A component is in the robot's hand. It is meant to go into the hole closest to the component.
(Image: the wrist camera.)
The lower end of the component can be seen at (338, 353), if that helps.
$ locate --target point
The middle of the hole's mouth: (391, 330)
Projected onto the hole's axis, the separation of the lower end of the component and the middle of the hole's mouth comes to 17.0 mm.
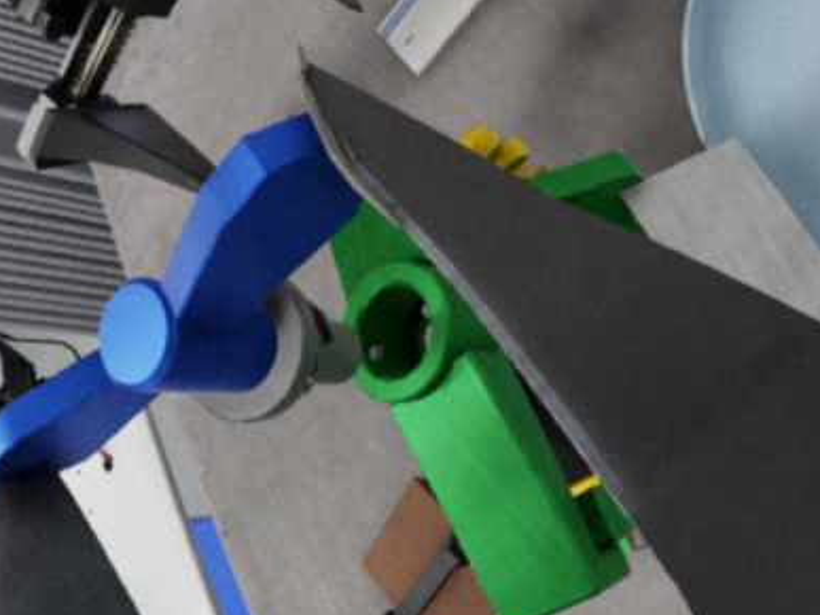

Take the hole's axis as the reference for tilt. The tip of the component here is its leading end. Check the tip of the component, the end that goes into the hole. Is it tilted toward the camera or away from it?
Away from it
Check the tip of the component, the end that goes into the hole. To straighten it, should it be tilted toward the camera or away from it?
Toward the camera
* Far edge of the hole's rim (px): (356, 327)
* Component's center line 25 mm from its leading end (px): (258, 346)
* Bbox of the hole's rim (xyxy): [356, 283, 429, 379]
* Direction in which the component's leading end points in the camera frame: [0.61, 0.11, 0.78]
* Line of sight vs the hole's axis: 40°
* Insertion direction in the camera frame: [0.78, 0.12, 0.61]
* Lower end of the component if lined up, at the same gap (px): (334, 323)
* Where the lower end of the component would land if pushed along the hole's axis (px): (395, 358)
